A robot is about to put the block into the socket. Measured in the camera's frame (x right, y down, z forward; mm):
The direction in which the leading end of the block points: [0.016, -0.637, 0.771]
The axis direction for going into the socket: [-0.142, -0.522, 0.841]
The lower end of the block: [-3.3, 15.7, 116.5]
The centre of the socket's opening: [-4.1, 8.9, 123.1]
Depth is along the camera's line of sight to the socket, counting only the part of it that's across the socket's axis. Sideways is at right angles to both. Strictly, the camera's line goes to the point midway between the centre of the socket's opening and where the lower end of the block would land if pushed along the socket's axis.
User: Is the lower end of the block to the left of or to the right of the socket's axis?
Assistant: Left

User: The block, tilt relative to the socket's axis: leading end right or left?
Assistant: Right

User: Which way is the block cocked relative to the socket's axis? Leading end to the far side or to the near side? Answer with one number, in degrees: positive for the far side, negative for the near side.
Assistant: -7

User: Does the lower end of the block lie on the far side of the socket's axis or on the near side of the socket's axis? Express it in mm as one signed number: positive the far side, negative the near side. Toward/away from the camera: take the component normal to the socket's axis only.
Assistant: 2.1
